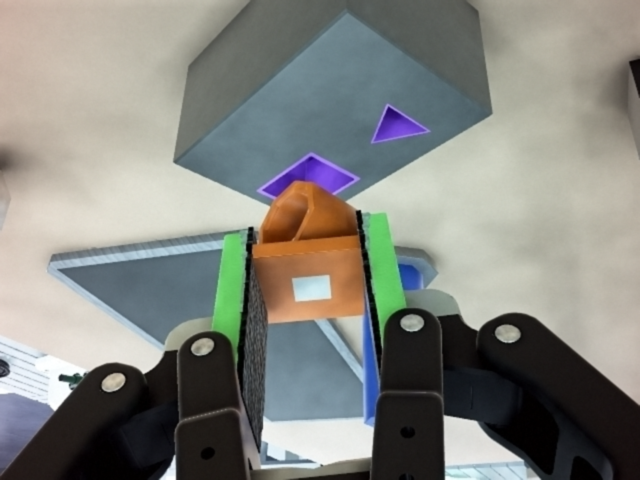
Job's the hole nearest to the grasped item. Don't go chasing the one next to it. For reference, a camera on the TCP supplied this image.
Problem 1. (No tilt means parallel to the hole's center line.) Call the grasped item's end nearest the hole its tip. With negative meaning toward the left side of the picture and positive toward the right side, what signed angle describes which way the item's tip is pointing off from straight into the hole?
-3.9°

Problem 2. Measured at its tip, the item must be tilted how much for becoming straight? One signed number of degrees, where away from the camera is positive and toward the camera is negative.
-14.8°

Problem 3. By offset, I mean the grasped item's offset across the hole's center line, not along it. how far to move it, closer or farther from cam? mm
farther, 8.7 mm
